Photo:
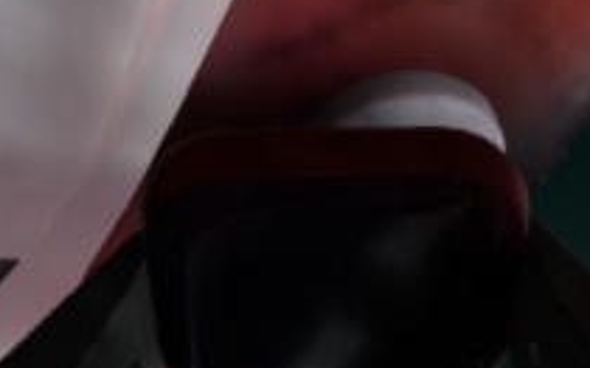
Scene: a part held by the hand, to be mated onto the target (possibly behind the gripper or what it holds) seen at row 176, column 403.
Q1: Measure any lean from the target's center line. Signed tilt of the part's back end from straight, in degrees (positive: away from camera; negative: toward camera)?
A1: -6°
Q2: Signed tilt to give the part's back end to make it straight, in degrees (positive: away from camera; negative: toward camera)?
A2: +6°
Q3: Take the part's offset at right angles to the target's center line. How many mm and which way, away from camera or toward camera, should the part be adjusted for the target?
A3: 7.1 mm away from the camera.
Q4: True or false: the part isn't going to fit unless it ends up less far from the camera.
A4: False
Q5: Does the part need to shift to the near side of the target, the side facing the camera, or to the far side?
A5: far
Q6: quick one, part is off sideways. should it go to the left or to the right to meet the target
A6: to the right
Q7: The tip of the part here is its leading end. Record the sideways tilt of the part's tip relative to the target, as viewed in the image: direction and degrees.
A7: Right, 7°
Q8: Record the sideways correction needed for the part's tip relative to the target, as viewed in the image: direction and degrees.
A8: Left, 7°
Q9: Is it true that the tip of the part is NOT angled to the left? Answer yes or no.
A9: yes
